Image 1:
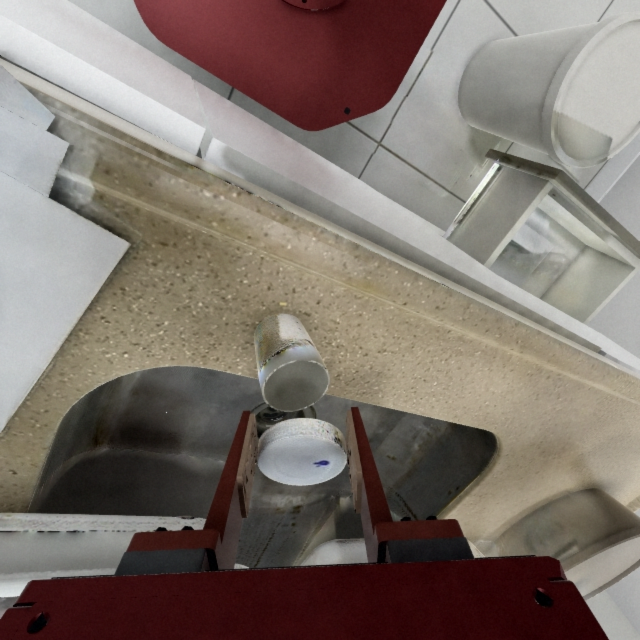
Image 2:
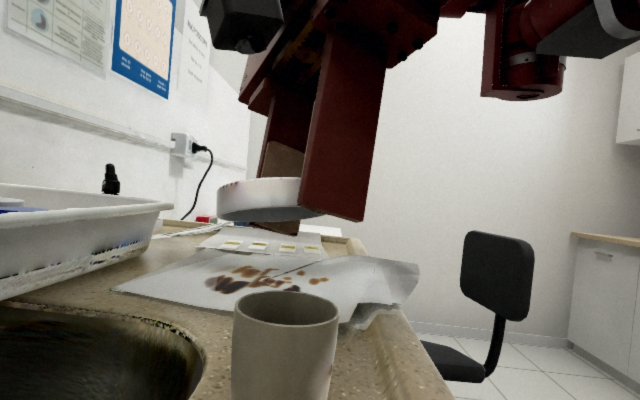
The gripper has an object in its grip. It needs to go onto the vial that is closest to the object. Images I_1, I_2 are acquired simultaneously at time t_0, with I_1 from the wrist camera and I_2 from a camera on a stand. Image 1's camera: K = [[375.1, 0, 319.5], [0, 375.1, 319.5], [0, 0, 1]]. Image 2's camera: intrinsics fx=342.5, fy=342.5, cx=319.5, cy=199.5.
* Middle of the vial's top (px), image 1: (296, 387)
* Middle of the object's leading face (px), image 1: (302, 444)
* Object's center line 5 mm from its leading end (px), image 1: (302, 453)
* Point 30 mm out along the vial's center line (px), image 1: (311, 429)
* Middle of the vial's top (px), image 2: (288, 305)
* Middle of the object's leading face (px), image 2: (275, 215)
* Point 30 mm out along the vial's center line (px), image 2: (295, 225)
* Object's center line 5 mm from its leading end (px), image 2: (274, 202)
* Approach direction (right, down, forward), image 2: [-0.10, 1.00, 0.02]
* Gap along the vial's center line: 33 mm
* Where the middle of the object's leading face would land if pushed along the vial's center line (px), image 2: (267, 301)
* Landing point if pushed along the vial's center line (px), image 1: (288, 397)
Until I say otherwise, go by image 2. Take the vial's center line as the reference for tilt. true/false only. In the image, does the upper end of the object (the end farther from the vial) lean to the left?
true
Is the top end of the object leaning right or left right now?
Left
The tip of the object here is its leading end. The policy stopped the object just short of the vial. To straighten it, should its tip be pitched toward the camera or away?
Its tip should be pitched away from the camera.
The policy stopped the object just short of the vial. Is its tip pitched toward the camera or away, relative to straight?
Its tip is pitched toward the camera.
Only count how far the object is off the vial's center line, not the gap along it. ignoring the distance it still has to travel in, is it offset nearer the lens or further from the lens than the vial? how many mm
further from the lens, 2 mm
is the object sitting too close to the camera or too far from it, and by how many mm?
too far from the camera, 2 mm
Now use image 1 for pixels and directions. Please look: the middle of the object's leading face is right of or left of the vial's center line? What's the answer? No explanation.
Left
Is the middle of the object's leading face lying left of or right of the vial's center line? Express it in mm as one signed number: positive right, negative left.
-6
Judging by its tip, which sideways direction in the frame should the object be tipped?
Left
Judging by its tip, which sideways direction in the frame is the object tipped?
Right
